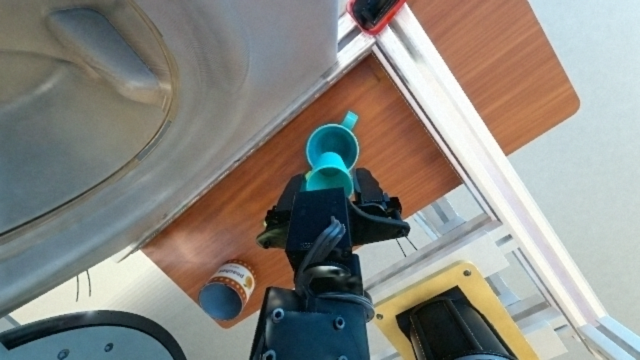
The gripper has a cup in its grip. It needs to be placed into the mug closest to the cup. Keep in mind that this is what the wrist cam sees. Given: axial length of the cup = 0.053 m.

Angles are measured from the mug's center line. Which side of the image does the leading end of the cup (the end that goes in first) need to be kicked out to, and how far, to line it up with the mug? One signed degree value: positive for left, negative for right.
-2°
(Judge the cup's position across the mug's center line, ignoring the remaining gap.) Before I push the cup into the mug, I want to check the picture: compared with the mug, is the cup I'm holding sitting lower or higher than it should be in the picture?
lower
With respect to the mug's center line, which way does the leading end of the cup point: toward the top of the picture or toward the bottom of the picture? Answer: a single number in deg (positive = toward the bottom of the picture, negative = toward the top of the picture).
-12
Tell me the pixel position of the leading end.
(329, 164)
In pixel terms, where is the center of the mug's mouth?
(332, 151)
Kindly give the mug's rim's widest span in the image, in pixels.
49 px
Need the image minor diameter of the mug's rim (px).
49 px
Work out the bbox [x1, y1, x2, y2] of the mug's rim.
[307, 126, 356, 175]
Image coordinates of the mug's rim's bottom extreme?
(331, 175)
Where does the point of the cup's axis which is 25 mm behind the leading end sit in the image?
(329, 174)
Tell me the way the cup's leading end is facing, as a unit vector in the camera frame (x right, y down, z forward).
[0.04, -0.44, 0.90]
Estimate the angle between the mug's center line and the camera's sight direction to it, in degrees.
6 degrees
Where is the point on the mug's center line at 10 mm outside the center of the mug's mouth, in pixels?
(331, 152)
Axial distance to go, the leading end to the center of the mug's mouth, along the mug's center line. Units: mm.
Unclear when looking along the axis: roughly 0 to 18 mm. A side view would help.
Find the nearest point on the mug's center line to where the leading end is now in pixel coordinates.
(331, 151)
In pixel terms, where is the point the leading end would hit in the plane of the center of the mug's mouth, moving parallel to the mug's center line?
(329, 163)
